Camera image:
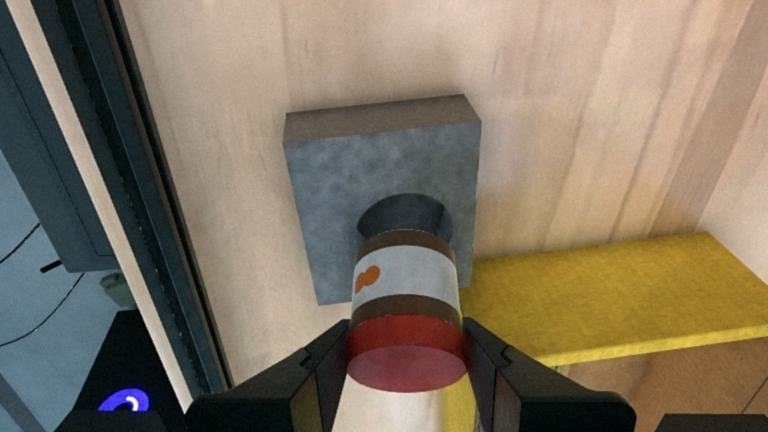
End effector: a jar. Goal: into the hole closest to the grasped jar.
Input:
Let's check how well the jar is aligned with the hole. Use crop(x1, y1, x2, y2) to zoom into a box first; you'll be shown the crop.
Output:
crop(280, 150, 560, 430)
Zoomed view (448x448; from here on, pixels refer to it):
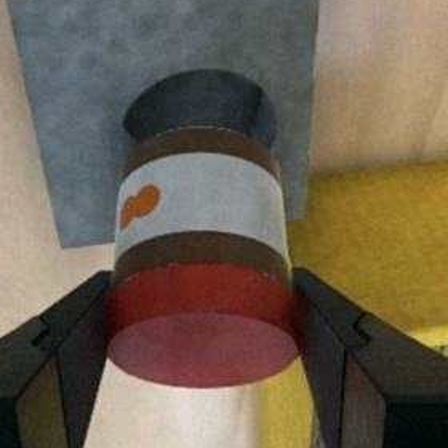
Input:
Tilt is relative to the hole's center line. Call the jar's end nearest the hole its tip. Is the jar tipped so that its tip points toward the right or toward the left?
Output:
Its tip points toward the right.
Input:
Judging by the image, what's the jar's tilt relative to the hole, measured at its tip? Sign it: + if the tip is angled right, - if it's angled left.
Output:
10°
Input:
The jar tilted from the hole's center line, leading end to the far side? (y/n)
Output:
No
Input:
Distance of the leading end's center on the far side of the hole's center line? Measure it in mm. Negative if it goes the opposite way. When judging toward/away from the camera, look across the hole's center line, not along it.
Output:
6
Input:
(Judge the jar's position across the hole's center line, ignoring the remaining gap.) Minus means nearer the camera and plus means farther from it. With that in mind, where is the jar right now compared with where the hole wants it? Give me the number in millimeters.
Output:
+6 mm
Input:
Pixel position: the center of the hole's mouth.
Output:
[198, 135]
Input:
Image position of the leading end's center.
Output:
[199, 171]
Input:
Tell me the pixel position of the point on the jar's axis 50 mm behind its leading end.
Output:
[201, 346]
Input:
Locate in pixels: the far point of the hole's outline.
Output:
[211, 191]
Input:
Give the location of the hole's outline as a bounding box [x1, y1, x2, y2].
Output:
[119, 68, 277, 194]
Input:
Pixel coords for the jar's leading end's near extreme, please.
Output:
[185, 123]
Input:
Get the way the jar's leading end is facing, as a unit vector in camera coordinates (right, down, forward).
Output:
[0.02, -0.76, 0.65]
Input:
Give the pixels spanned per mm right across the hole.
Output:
3.6
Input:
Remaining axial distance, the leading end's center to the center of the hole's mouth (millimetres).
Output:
8 mm
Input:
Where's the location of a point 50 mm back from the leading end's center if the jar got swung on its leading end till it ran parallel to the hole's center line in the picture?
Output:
[232, 319]
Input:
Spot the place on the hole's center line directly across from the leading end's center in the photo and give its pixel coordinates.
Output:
[203, 153]
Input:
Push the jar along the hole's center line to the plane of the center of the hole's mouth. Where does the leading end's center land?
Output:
[195, 153]
